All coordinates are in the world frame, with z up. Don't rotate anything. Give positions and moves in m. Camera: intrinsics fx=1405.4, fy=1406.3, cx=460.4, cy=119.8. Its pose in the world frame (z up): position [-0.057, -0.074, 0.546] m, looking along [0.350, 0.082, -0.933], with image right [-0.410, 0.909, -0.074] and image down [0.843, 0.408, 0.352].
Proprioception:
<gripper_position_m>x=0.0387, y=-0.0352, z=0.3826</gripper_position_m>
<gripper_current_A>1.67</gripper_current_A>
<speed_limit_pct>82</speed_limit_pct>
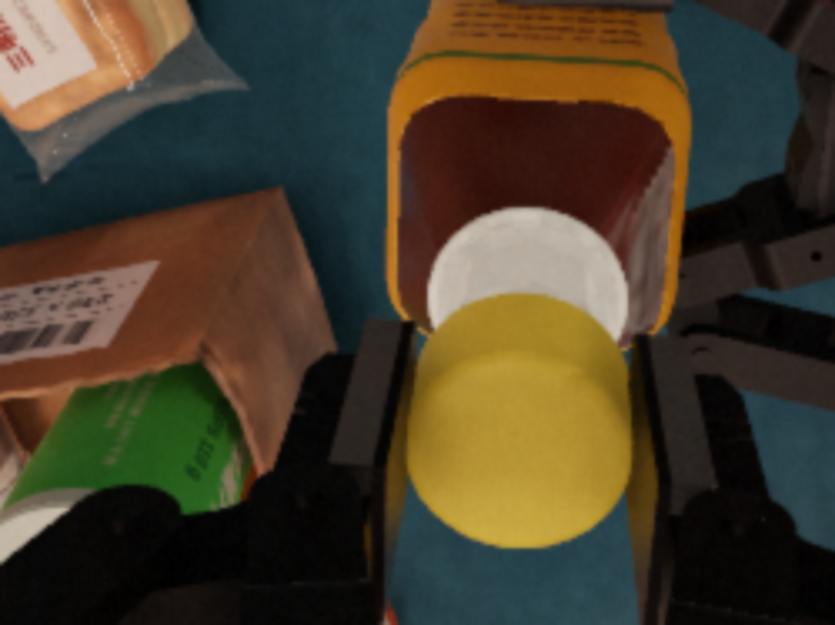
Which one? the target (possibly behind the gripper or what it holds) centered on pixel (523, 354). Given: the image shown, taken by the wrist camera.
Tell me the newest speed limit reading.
82%
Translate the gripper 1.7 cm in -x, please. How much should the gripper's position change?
x=-0.0170, y=0.0000, z=0.0000
